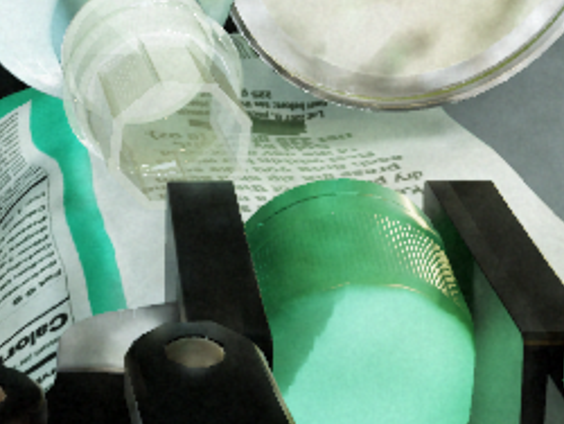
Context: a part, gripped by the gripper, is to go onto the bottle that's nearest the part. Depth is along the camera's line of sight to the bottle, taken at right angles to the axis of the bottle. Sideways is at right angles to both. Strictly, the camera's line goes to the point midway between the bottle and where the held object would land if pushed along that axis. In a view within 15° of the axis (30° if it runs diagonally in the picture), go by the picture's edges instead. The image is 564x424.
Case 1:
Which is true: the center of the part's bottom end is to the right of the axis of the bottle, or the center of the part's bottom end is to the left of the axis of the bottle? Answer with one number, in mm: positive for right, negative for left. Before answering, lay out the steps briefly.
Leading end at (334, 273), bottle at (180, 147)
Gap along the axis ≈ 35.7 mm
Pushed straight on, it lands at (255, 133)
Its miss has a component of 73.9 px right
Scale that way ≈ 7.47 px/mm
Offset = 73.9 / 7.47 = 9.9 mm
Final answer: 9.9
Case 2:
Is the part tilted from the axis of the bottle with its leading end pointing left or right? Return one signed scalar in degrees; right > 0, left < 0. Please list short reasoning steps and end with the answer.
Leading end at (334, 273)
10 mm back along its center line: (349, 326)
If it were straight, that would be at (362, 323)
The difference has a component of 13.7 px left
At about 9.49 px/mm, that's 13.7 / 9.49 = 1.4 mm
Its tail end leans asin(1.4 / 10) = 8° that way, so its leading end points right
Final answer: 8
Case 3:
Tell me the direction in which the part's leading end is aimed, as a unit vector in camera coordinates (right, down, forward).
[0.01, -0.37, 0.93]
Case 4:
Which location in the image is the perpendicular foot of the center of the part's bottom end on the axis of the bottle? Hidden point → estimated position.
(243, 290)
